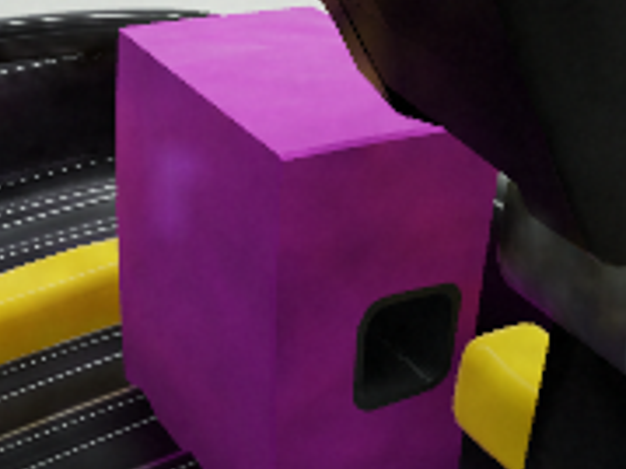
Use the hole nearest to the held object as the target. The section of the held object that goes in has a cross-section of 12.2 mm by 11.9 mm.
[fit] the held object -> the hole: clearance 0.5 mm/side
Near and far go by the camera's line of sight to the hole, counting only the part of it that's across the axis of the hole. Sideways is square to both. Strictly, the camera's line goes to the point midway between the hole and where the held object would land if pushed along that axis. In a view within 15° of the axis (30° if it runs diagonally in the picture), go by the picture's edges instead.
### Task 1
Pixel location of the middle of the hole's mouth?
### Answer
(407, 346)
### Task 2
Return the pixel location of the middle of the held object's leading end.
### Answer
(482, 362)
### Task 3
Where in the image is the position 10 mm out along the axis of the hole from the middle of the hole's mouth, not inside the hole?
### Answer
(457, 388)
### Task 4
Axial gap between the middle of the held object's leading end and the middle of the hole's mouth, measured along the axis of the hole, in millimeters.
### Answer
9.8 mm
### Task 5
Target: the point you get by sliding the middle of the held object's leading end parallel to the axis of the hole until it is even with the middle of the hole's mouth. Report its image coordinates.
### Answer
(432, 322)
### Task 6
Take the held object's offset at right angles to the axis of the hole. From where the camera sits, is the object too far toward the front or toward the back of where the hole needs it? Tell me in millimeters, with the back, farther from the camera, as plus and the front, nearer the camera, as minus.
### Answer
+1.0 mm
